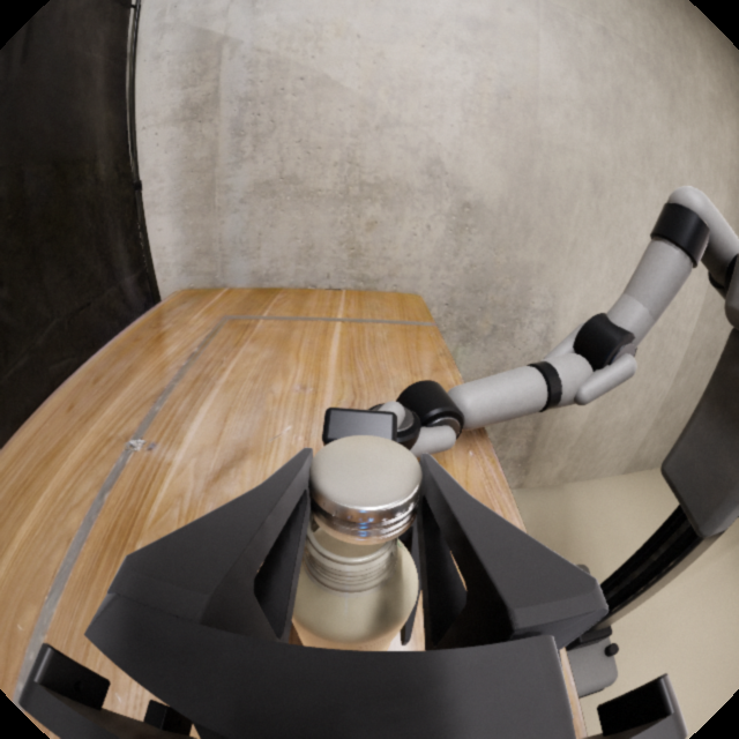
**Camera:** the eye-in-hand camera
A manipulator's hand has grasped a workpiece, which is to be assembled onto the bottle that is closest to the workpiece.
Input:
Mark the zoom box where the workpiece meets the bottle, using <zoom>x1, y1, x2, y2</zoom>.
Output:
<zoom>260, 430, 450, 620</zoom>
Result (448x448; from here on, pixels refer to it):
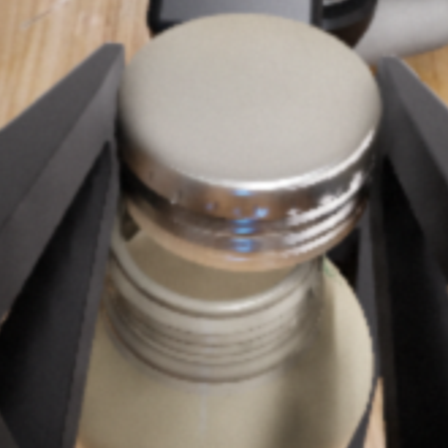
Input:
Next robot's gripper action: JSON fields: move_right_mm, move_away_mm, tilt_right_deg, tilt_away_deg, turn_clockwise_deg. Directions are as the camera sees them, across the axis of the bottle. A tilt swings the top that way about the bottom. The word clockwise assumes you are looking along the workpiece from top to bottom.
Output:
{"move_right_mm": -3.9, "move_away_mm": -6.2, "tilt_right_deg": 1, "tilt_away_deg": -5, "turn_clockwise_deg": 0}
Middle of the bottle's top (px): (215, 216)
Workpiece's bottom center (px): (245, 169)
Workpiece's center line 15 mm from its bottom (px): (249, 99)
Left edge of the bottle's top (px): (106, 206)
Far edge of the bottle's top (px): (222, 134)
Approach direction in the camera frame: [-0.06, 0.86, 0.51]
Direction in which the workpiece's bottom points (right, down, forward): [-0.05, 0.90, 0.43]
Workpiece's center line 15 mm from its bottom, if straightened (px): (250, 106)
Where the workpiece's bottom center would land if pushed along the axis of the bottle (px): (243, 186)
